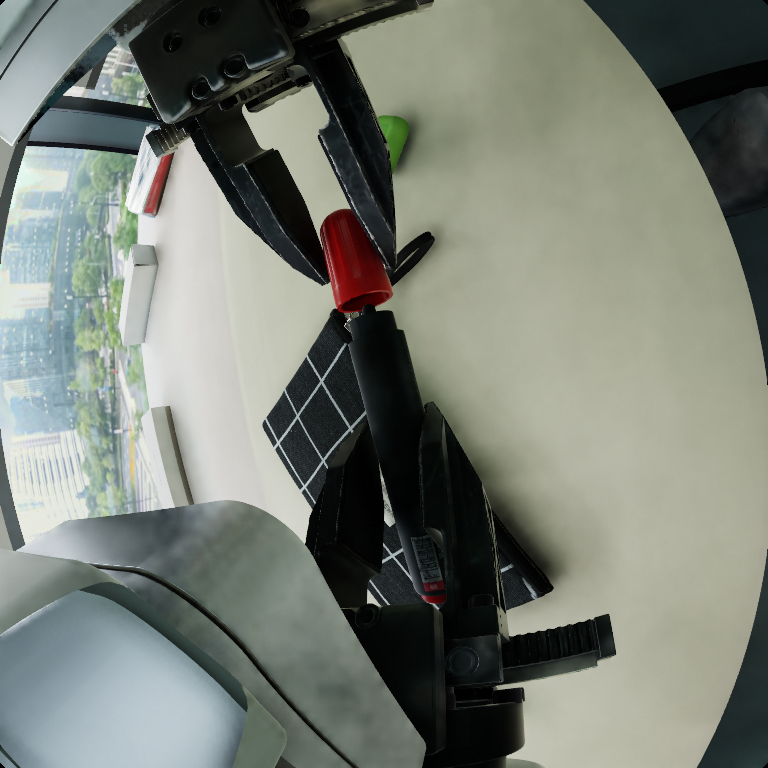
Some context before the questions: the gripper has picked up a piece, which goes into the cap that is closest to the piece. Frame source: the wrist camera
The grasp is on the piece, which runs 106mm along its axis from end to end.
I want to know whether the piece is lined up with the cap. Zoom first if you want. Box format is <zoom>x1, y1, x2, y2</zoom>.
<zoom>290, 280, 480, 470</zoom>
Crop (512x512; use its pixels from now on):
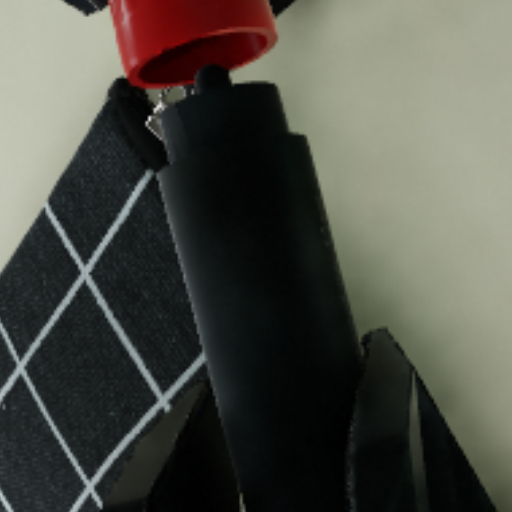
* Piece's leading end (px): [208, 64]
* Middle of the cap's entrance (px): [203, 58]
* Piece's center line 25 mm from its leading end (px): [258, 257]
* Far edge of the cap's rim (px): [208, 76]
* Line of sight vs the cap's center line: 73°
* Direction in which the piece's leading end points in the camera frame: [-0.25, -0.97, 0.05]
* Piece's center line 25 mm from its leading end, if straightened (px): [263, 256]
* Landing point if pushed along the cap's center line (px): [207, 61]

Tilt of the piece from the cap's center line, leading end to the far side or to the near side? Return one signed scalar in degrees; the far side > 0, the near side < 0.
-1
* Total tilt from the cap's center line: 2°
